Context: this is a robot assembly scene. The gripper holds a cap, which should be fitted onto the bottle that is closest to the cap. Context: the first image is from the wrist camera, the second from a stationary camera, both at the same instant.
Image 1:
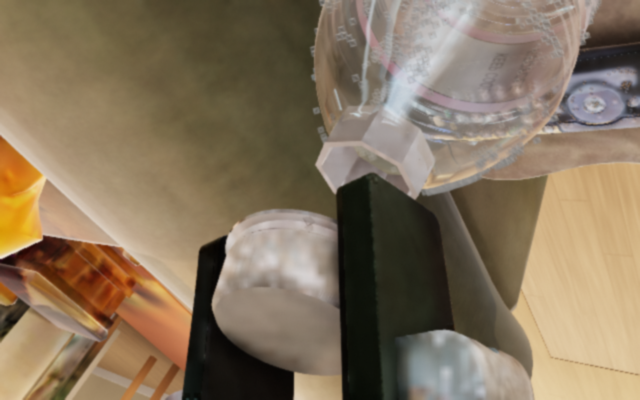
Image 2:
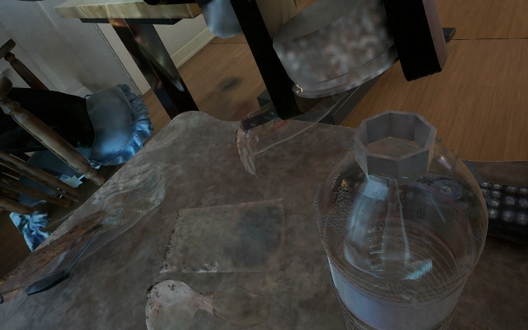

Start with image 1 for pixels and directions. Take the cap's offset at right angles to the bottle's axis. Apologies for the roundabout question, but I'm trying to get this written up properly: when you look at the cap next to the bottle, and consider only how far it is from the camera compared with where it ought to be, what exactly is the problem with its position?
It's too close to the camera
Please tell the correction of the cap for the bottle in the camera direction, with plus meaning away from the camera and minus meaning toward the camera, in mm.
+13.1 mm
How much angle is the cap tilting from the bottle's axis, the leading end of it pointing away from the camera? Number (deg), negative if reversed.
11
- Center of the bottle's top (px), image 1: (365, 179)
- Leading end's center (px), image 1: (308, 265)
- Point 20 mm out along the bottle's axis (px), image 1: (325, 250)
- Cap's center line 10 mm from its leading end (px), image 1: (293, 313)
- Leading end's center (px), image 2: (347, 63)
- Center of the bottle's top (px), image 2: (393, 133)
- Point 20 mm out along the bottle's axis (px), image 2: (392, 79)
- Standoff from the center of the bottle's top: 30.7 mm
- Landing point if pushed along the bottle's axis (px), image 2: (356, 150)
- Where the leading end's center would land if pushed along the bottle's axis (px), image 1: (378, 145)
